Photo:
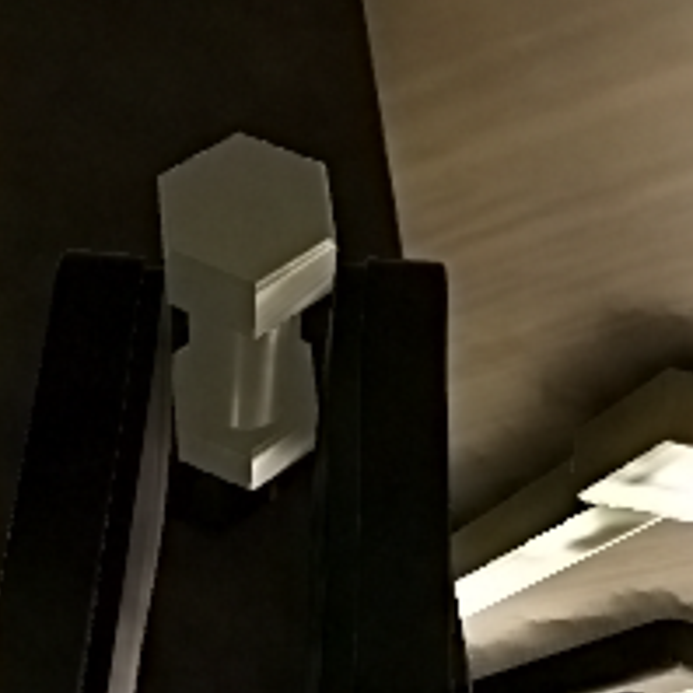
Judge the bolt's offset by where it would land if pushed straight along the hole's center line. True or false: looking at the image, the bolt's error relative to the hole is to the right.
True

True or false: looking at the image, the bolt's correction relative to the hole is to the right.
False

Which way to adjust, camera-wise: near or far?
Far.

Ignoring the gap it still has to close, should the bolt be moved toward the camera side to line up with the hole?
No

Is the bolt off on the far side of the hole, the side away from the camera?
No

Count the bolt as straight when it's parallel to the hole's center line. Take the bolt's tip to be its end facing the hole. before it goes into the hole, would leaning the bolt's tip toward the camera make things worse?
yes
